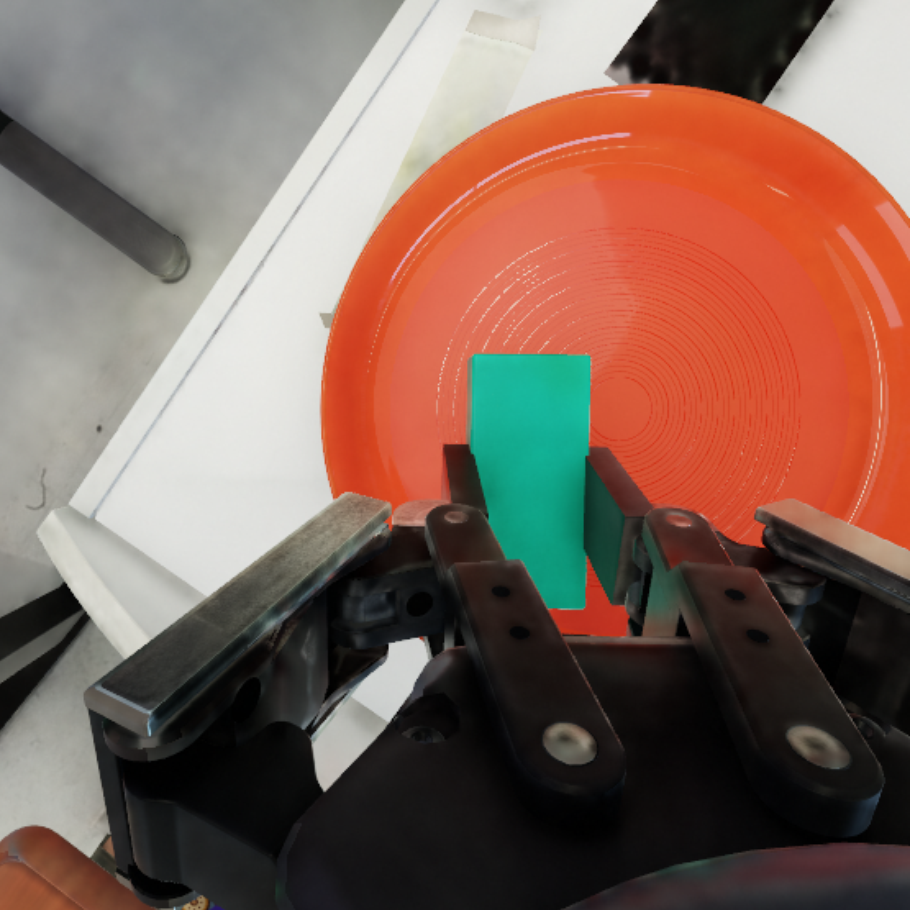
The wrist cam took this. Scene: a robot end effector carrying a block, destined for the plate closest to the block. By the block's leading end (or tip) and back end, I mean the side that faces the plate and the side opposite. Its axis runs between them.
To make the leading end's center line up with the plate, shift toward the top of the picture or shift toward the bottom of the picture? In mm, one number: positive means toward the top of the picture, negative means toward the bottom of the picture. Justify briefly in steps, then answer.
Leading end at (519, 476), plate at (635, 410)
Gap along the axis ≈ 21.7 mm
Pushed straight in, it lands at (506, 468)
Its miss has a component of 58.1 px toward the bottom of the picture
Scale that way ≈ 3.45 px/mm
Offset = 58.1 / 3.45 = 16.8 mm
So: 16.8

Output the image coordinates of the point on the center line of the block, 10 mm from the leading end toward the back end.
(526, 480)

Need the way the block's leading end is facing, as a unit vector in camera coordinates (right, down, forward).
[0.03, -0.02, 1.00]

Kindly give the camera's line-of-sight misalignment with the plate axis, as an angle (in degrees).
19

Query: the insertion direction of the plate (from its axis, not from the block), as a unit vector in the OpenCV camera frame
[0.03, -0.02, 1.00]
